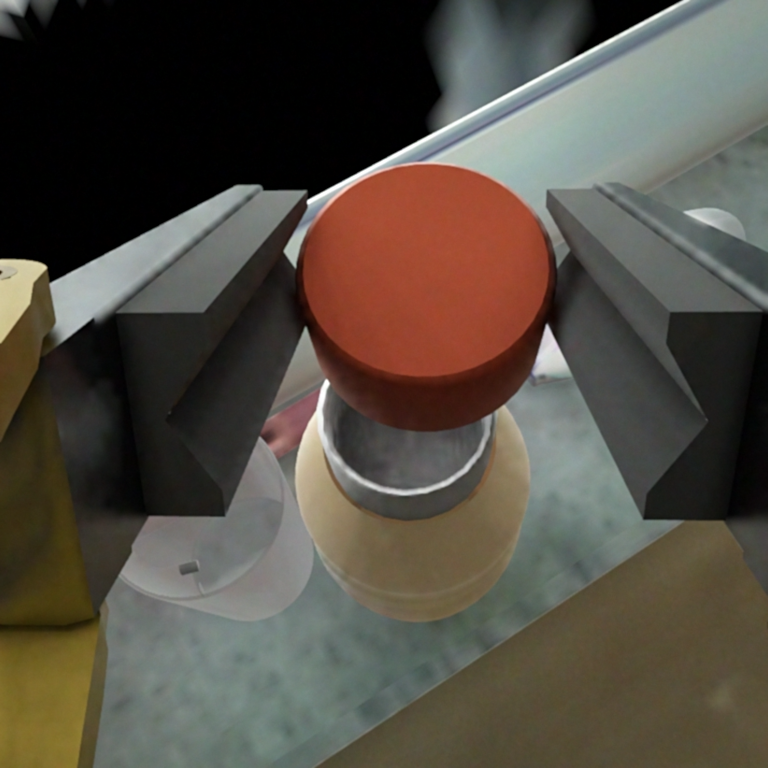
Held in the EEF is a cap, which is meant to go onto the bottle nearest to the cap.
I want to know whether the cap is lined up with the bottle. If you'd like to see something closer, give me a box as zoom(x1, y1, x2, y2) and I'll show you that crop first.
zoom(220, 90, 660, 530)
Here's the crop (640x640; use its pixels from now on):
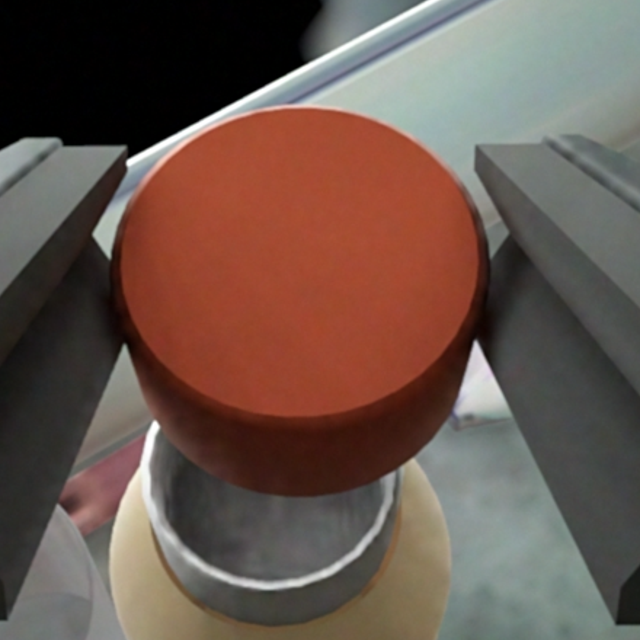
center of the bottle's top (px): [271, 467]
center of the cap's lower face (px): [299, 339]
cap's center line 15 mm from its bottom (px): [298, 277]
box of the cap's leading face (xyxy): [135, 199, 467, 495]
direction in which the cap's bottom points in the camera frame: [0.06, 0.38, 0.92]
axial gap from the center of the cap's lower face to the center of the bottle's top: 23 mm
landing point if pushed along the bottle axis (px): [300, 416]
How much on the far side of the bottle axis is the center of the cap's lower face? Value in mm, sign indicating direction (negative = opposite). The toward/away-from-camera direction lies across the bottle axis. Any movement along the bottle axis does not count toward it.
7
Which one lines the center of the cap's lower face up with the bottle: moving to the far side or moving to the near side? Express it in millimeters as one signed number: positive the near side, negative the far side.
7
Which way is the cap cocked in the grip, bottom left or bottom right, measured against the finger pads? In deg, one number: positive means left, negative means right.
-1
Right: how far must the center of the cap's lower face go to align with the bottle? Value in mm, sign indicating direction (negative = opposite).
-4
